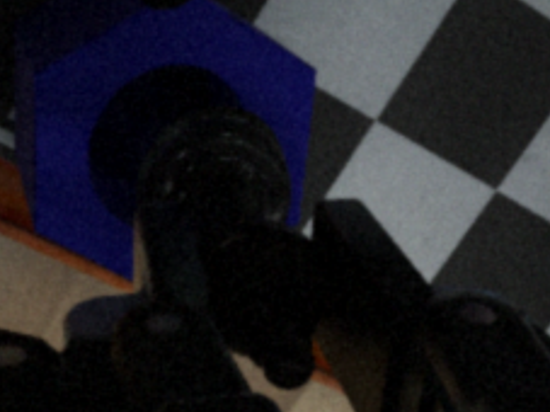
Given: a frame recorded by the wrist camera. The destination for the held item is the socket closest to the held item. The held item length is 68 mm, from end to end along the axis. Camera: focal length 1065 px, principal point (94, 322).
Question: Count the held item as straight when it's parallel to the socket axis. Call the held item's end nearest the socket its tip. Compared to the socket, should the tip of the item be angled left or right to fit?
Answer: Left.
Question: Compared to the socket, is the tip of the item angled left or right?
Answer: Right.
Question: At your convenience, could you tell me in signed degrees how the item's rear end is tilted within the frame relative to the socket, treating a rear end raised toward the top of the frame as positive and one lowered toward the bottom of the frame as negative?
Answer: -2.0°
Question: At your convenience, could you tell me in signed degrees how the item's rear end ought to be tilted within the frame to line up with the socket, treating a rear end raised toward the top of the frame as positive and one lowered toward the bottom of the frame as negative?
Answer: +2.0°
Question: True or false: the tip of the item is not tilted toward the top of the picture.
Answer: False
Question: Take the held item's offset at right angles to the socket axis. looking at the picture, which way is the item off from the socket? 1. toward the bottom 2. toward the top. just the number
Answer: 1
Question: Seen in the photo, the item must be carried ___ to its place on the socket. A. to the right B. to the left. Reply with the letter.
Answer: B
